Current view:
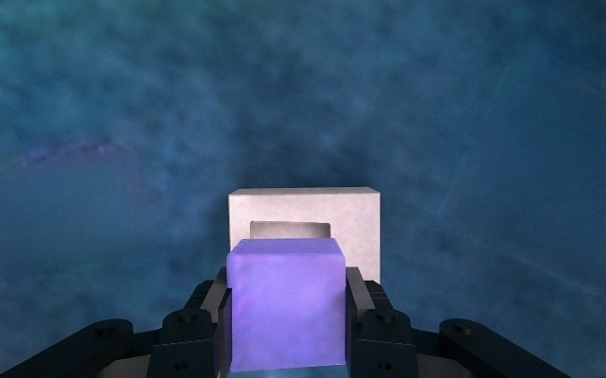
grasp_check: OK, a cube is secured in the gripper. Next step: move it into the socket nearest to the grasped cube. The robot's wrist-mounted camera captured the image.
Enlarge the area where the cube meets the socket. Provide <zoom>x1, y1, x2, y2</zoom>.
<zoom>160, 120, 400, 360</zoom>
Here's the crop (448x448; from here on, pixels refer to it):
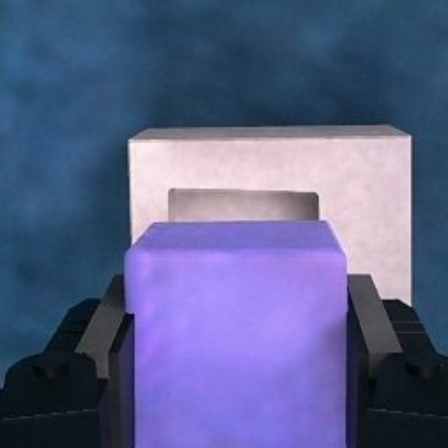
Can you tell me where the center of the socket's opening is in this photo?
(244, 260)
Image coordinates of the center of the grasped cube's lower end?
(243, 302)
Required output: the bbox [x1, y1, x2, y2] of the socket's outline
[165, 186, 321, 334]
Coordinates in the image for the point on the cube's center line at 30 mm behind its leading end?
(240, 349)
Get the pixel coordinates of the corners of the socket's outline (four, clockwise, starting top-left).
(165, 188), (320, 186), (321, 332), (168, 334)
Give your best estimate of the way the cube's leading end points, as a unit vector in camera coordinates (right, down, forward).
[-0.01, -0.05, 1.00]
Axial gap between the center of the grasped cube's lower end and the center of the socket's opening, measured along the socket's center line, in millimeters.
Can't tell exactly when looking along the axis: about 39 to 63 mm. A side view would settle it.
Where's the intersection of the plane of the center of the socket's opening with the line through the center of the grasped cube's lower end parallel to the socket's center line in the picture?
(247, 241)
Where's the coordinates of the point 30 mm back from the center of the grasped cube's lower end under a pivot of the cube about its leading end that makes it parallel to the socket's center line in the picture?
(239, 354)
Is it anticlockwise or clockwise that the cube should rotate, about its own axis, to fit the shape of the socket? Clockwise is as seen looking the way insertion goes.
clockwise
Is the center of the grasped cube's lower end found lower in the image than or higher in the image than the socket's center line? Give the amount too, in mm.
higher, 5.6 mm
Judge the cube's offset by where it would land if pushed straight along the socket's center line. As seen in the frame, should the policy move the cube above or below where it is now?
Below
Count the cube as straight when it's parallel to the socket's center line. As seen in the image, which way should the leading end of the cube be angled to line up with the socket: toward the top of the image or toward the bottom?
top
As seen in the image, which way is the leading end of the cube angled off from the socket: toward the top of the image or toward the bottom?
bottom
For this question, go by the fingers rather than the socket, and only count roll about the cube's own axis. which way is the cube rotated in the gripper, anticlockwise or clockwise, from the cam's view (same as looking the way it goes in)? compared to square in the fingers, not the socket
anticlockwise
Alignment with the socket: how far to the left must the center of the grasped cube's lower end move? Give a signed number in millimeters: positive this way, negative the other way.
+1.1
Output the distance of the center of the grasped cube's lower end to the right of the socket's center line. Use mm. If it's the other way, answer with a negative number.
+1.1
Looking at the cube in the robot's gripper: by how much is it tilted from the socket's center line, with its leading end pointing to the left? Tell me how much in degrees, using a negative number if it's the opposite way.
0
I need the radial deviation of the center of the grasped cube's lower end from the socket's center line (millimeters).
5.7 mm
